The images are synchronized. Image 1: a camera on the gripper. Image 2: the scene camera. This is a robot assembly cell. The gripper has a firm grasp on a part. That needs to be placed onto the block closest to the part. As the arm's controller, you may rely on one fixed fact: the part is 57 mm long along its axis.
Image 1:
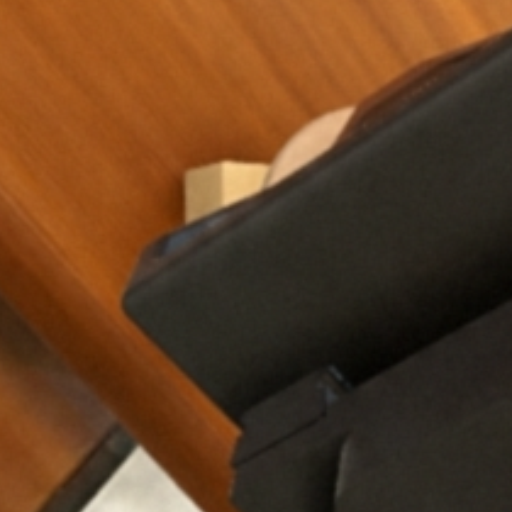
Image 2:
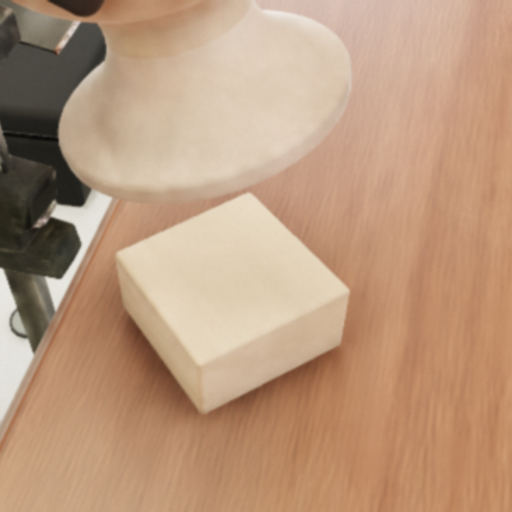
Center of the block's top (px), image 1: (291, 240)
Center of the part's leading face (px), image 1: (363, 229)
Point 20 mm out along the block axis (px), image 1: (353, 231)
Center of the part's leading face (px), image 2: (201, 111)
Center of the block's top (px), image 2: (226, 269)
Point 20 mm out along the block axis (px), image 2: (226, 180)
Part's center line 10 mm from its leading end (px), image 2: (185, 51)
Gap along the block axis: 30 mm
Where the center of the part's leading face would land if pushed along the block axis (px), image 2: (206, 253)
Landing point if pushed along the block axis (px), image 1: (268, 244)
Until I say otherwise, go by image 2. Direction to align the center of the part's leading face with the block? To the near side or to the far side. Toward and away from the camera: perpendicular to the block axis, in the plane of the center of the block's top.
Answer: Near side
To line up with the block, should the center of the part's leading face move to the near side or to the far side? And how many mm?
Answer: Near side, 4 mm
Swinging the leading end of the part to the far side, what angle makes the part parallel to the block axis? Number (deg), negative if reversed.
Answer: 3
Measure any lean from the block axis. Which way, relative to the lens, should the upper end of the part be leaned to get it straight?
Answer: Toward the lens
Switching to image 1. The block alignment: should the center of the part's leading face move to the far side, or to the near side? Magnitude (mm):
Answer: Far side, 5 mm
